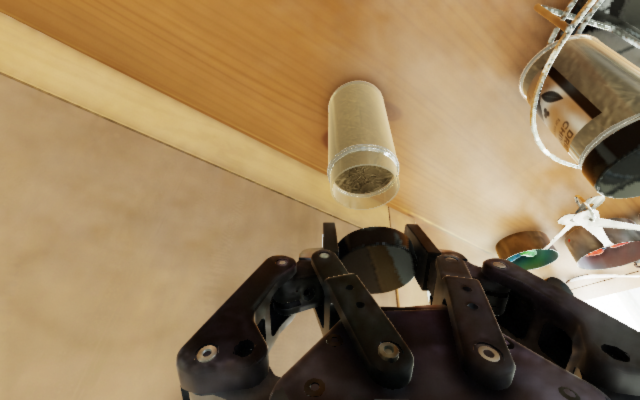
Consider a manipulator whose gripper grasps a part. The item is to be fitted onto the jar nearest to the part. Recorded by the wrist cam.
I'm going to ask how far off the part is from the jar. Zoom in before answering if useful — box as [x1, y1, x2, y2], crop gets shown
[250, 100, 460, 310]
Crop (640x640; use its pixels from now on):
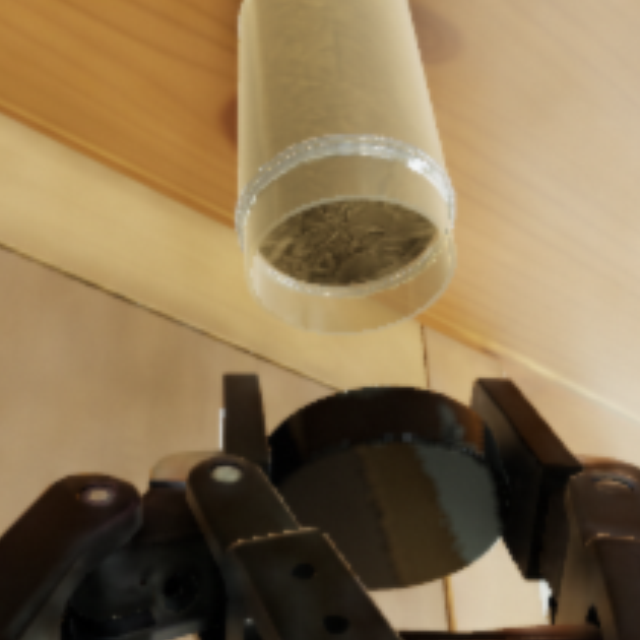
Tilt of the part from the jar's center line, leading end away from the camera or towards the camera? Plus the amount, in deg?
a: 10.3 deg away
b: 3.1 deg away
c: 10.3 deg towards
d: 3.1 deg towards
a
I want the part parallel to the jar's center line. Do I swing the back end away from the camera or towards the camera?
away
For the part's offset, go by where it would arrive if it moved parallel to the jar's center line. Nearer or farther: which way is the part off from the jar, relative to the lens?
Farther
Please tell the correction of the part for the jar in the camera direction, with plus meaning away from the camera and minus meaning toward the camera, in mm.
-22.6 mm
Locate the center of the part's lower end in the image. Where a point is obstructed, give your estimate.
(374, 468)
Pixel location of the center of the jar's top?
(349, 271)
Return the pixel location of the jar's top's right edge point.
(457, 259)
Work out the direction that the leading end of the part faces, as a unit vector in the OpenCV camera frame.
[0.01, -0.64, 0.77]
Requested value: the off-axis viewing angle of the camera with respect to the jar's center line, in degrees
48.3 deg
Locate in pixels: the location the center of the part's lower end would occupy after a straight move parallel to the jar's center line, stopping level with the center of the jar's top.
(360, 341)
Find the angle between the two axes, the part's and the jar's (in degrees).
10.6 deg
